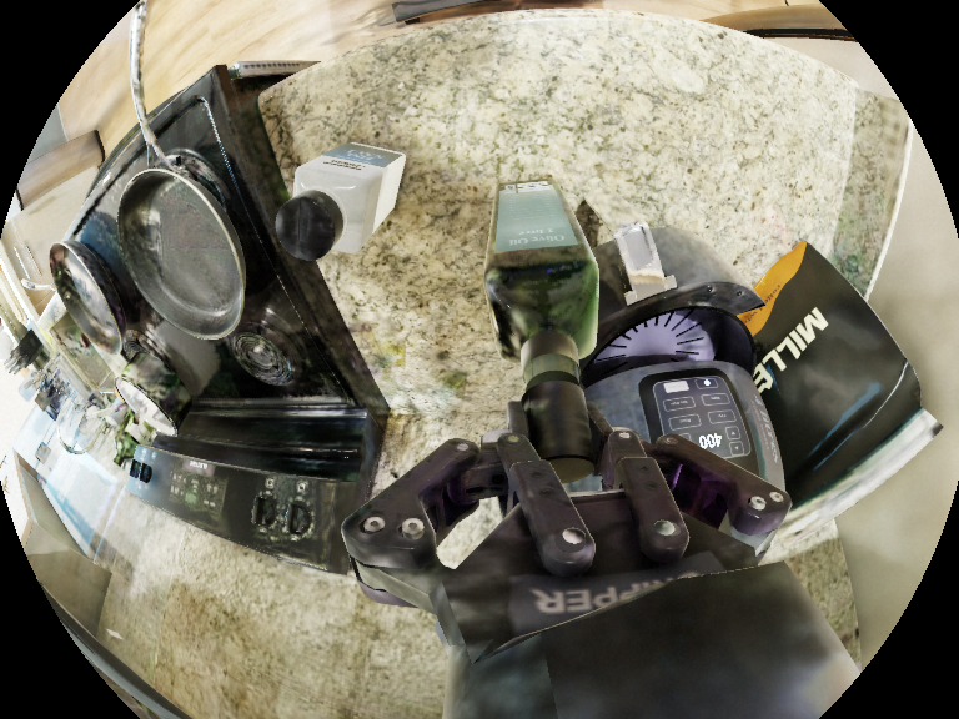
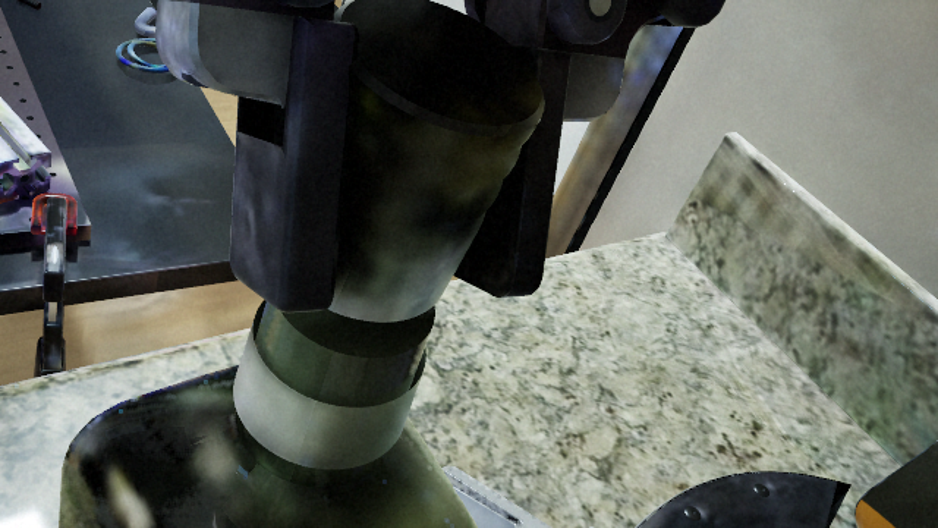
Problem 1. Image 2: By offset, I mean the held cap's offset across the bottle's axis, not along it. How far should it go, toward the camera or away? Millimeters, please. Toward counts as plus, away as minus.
+1.3 mm
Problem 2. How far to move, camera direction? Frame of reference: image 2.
1.3 mm toward the camera.
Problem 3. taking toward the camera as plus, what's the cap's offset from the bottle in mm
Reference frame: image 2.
-1.3 mm
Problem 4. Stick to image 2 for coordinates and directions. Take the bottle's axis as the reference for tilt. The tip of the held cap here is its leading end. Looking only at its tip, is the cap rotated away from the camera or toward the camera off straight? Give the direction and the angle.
Away from the camera, 2°
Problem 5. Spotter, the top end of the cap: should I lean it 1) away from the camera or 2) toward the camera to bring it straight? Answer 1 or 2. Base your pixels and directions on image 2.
1
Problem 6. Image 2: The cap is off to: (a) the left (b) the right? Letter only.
a
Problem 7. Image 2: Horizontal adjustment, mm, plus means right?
2.0 mm
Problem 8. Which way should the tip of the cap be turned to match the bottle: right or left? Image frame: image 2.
Right
